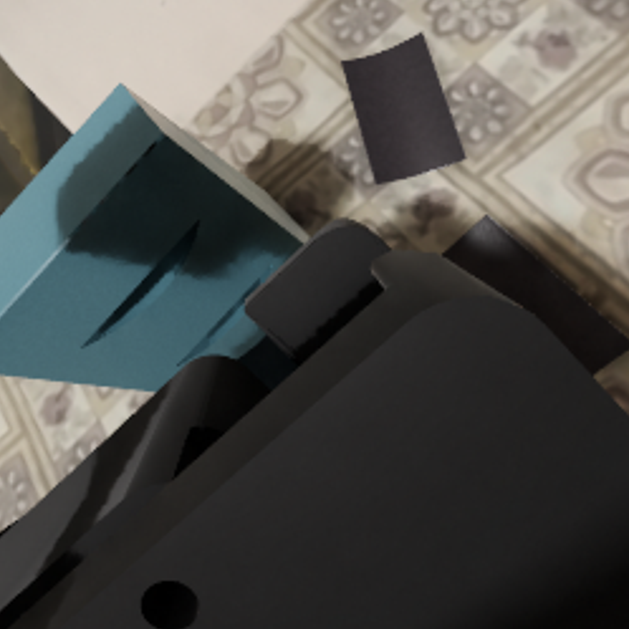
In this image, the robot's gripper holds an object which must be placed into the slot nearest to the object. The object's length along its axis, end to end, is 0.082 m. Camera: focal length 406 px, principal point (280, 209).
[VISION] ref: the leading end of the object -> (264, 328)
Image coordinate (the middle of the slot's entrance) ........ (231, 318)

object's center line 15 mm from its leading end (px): (283, 359)
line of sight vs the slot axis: 57 deg
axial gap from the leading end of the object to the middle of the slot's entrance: 13 mm
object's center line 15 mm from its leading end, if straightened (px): (287, 360)
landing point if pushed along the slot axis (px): (247, 304)

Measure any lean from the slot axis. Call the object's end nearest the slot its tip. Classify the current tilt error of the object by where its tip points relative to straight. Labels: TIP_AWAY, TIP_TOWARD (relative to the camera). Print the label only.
TIP_AWAY

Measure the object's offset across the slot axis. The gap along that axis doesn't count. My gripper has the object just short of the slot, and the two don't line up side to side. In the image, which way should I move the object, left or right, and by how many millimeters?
Left, 8 mm

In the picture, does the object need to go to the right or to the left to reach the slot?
It needs to go to the left.

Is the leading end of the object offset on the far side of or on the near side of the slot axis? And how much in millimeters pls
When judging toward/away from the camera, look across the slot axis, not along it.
1 mm to the near side
